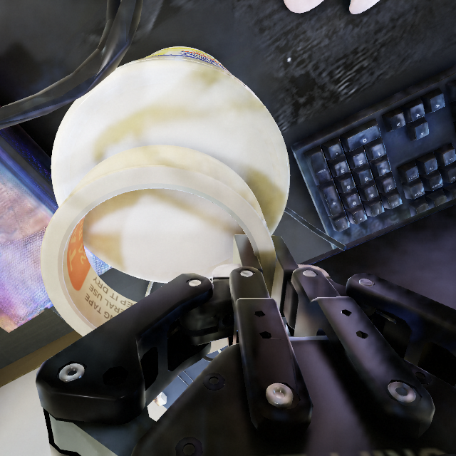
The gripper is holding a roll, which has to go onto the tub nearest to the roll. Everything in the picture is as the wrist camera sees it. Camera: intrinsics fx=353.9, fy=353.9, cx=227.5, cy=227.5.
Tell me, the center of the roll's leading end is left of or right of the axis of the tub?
Left
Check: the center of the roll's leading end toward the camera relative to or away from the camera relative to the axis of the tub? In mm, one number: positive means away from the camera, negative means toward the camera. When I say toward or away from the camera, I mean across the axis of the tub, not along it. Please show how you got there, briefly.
Leading end at (167, 243), tub at (175, 190)
Gap along the axis ≈ 1.8 mm
Pushed straight on, it lands at (167, 241)
Its miss has a component of 51.3 px away from the camera
Scale that way ≈ 1.89 px/mm
Offset = 51.3 / 1.89 = 27.1 mm
Final answer: 27.1
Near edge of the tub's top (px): (189, 63)
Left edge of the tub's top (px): (50, 175)
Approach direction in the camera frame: [-0.09, -0.48, 0.87]
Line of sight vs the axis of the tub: 23°
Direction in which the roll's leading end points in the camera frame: [-0.08, -0.48, 0.88]
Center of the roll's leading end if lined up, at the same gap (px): (174, 192)
